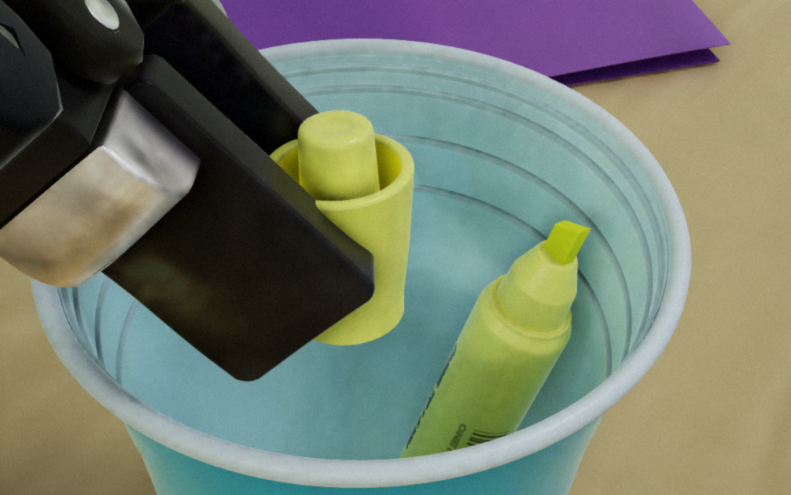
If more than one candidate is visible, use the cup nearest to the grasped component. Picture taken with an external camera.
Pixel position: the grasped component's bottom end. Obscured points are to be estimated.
[348, 309]
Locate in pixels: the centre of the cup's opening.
[371, 207]
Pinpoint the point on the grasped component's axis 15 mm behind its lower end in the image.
[342, 215]
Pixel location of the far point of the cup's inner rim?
[369, 40]
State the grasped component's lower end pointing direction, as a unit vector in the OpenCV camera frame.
[-0.02, 0.85, 0.52]
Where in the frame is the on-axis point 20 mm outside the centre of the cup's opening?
[372, 99]
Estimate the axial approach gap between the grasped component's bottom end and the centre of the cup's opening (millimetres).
2.4
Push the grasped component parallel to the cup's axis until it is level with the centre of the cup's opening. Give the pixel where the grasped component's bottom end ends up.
[348, 321]
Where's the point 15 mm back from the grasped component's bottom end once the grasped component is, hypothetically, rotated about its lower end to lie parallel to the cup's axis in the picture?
[347, 226]
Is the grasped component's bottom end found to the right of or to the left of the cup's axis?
left
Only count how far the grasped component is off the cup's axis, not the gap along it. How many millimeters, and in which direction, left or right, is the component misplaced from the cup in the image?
3.3 mm, left
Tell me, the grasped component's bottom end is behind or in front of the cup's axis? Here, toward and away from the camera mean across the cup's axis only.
in front
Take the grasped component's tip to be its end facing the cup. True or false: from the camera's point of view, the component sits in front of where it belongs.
True
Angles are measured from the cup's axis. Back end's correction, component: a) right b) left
a
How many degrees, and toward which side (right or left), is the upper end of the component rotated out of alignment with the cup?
3° to the left
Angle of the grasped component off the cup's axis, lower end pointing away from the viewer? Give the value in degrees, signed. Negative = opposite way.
-9
